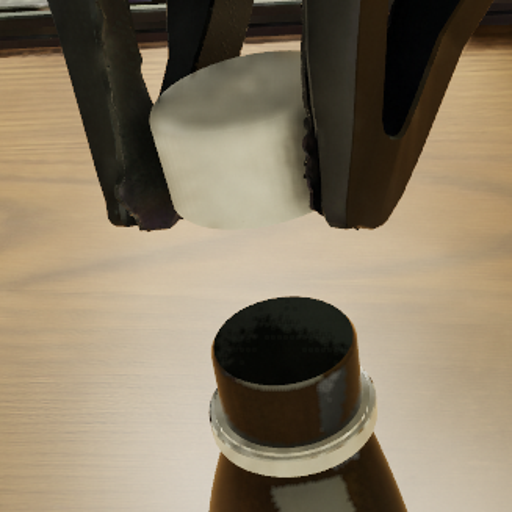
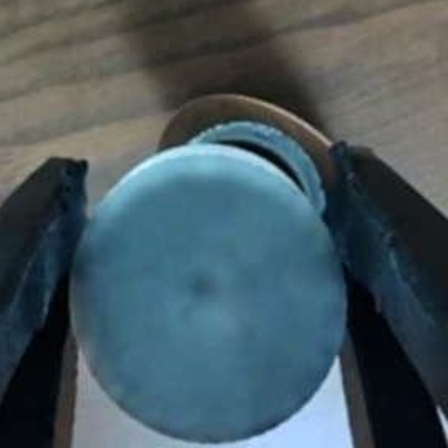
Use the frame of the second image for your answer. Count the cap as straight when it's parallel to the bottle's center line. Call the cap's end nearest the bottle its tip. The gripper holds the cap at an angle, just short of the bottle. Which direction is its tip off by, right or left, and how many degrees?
Left, 7 degrees
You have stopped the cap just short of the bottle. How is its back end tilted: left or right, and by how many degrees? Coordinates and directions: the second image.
Right, 7°
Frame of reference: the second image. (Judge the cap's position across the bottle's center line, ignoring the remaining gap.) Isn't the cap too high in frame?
No
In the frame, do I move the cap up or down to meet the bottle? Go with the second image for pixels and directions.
up
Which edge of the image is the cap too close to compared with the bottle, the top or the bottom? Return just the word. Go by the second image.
bottom
